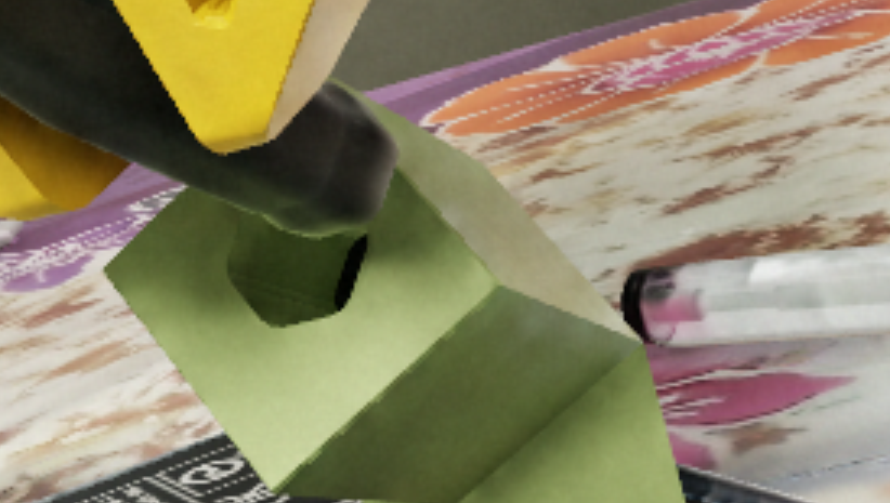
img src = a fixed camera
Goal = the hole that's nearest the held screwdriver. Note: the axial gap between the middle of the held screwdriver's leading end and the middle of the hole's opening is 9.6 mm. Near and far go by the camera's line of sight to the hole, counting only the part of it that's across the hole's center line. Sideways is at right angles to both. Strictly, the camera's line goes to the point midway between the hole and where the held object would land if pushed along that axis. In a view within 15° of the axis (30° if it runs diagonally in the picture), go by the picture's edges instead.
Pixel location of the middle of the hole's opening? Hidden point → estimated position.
(295, 253)

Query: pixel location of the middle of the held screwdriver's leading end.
(345, 175)

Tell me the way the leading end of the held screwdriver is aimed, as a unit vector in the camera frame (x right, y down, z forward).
[0.56, 0.16, 0.81]

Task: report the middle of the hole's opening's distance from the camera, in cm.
14.9 cm

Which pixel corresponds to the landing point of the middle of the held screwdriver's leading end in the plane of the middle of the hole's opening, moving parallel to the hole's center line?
(392, 197)

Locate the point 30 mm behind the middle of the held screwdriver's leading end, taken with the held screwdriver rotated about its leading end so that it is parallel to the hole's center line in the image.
(154, 86)

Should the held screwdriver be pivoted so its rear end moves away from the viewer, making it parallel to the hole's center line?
No

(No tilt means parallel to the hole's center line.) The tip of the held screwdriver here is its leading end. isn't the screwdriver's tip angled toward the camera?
yes

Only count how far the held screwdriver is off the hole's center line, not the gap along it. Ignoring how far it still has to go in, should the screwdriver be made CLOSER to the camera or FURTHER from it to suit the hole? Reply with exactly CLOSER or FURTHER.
FURTHER
